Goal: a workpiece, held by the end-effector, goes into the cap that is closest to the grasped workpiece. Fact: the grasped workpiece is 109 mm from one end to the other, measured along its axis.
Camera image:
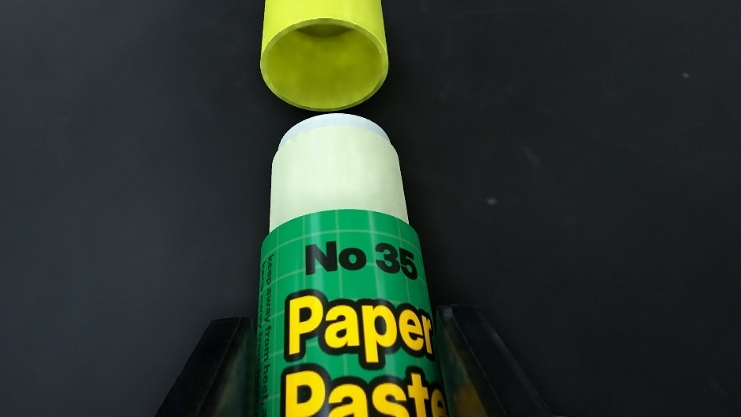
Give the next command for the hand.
Swing the workpiece's tail end 5° to the far side, pivoting on its leading end. Shift the workpiece 1.7 mm left and 2.6 mm to the near side. Then guide it straight in.

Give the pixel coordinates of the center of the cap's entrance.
(324, 70)

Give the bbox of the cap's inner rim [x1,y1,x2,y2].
[266, 24, 381, 108]

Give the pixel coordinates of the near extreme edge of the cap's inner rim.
(323, 23)

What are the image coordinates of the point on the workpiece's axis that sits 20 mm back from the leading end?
(339, 230)

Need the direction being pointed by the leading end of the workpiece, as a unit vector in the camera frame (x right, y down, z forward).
[-0.06, -0.82, 0.57]

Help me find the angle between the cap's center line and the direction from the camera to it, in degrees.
45°

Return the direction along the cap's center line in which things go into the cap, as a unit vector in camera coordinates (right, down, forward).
[-0.04, -0.87, 0.49]

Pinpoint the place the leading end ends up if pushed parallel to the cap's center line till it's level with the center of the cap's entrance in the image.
(332, 78)
